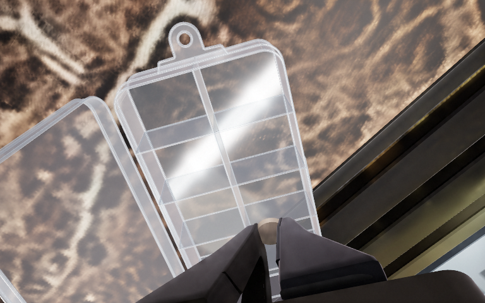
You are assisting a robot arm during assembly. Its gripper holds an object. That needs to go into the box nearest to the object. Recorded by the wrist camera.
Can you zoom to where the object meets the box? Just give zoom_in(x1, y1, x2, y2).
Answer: zoom_in(190, 130, 350, 290)
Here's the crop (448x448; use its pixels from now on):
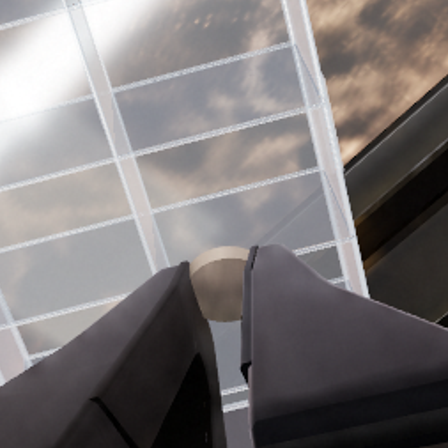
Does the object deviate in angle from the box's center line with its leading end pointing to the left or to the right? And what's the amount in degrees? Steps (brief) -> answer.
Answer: Leading end at [225, 273]
10 mm back along its center line: [232, 323]
If it were straight, that would be at [235, 321]
The difference has a component of 3.2 px to the left
At about 7.43 px/mm, that's 3.2 / 7.43 = 0.4 mm
Its rear end leans asin(0.4 / 10) = 2° that way, so its leading end points to the right
Answer: 2° right
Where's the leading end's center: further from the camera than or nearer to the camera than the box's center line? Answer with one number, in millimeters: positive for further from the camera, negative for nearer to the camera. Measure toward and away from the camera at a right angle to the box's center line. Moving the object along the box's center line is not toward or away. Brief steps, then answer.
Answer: Leading end at [225, 273], box at [238, 199]
Gap along the axis ≈ 9.9 mm
Pushed straight in, it lands at [216, 230]
Its miss has a component of 25.8 px further from the camera
Scale that way ≈ 5.38 px/mm
Offset = 25.8 / 5.38 = 4.8 mm
Answer: 4.8
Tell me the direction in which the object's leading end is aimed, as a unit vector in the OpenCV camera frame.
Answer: [-0.04, -0.52, 0.86]
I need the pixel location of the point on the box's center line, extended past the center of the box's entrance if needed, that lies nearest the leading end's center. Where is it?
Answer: [248, 240]
